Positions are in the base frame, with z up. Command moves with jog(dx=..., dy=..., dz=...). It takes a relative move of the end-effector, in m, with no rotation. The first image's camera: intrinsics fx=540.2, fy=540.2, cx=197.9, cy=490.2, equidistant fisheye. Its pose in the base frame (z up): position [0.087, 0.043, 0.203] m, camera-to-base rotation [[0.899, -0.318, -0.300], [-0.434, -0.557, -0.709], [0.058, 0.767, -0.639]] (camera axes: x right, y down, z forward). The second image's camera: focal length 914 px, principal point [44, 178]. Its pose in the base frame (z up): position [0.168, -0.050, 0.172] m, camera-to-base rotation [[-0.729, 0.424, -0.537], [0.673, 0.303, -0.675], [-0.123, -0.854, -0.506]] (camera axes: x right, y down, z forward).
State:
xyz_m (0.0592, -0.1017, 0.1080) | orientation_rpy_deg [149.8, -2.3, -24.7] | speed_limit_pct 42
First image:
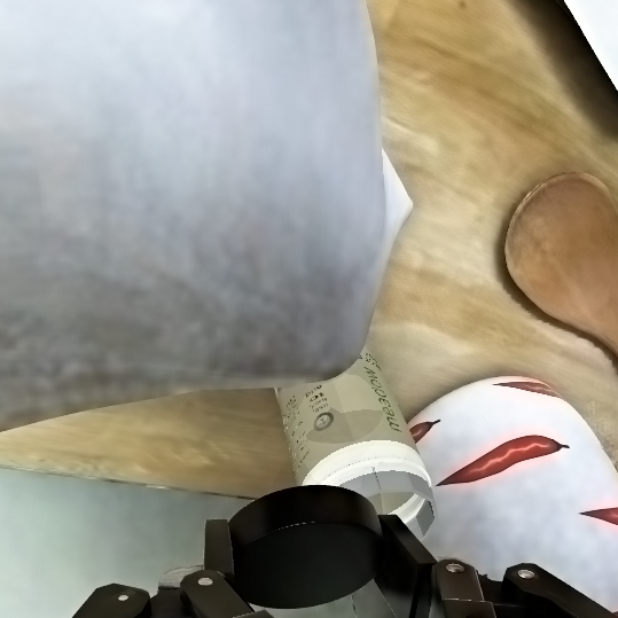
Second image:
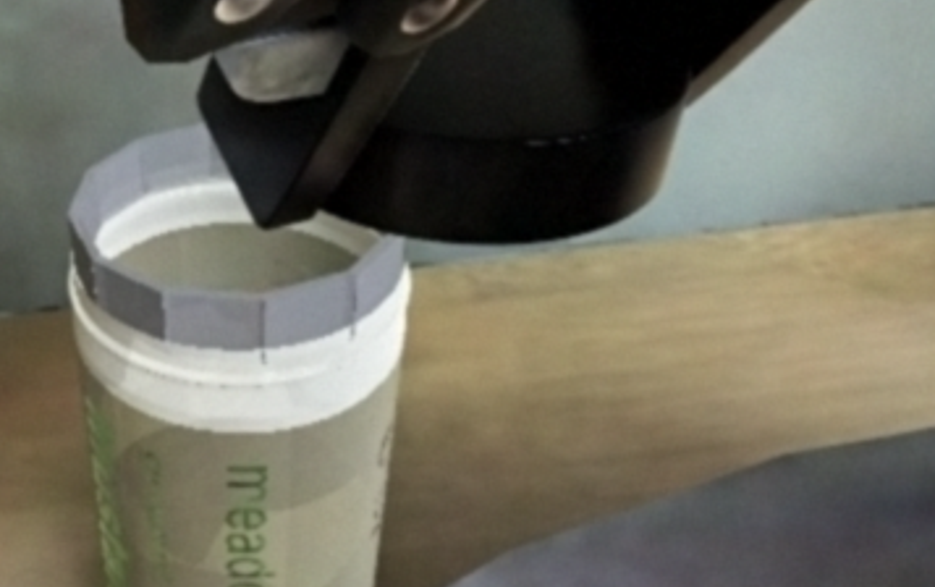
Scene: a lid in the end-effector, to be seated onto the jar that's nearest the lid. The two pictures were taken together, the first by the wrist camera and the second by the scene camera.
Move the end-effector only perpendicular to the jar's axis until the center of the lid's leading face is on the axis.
jog(dx=0.0235, dy=-0.0173, dz=0.0000)
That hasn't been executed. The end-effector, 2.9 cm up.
jog(dx=0.0000, dy=0.0000, dz=0.0290)
